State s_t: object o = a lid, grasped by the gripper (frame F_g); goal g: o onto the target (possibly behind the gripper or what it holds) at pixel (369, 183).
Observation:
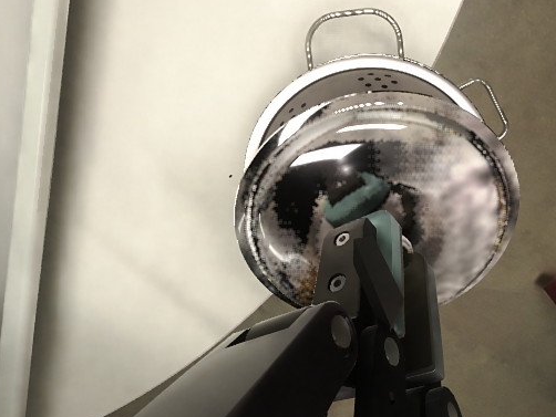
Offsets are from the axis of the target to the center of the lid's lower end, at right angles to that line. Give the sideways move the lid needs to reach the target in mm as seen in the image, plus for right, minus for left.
-2 mm
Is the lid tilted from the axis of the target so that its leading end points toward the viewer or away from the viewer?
toward
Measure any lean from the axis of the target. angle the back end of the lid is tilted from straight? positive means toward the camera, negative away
-13°
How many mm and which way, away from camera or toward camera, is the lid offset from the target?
5 mm away from the camera.
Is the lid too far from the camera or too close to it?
Too far from the camera, by 5 mm.
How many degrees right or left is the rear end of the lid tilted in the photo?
3° right.
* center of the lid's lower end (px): [378, 220]
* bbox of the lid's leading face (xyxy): [234, 89, 518, 320]
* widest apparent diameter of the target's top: 256 px
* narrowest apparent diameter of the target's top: 239 px
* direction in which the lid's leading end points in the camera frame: [-0.06, -0.42, 0.91]
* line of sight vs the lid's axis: 40°
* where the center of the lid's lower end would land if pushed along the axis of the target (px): [375, 193]
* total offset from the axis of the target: 5 mm
